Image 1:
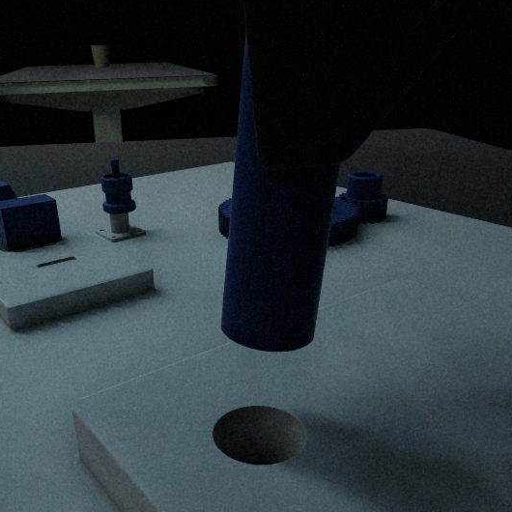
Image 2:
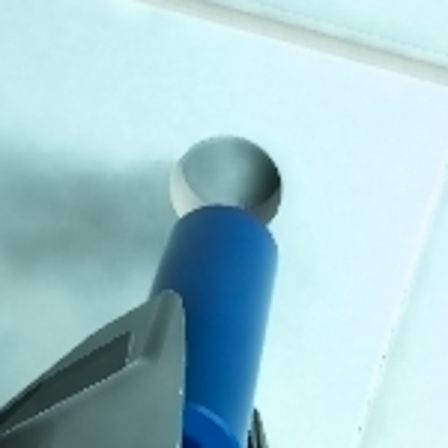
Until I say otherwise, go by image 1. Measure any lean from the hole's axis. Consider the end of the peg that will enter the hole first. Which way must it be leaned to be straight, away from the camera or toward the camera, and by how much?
Away from the camera, 4°

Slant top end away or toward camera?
toward

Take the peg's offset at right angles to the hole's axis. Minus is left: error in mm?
1 mm

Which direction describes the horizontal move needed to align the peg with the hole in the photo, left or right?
Left

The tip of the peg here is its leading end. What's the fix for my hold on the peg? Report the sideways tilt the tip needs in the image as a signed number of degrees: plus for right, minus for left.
5°

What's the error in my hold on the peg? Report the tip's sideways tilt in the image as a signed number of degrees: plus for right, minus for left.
-5°

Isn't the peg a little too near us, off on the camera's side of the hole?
No

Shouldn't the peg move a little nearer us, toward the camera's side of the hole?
Yes
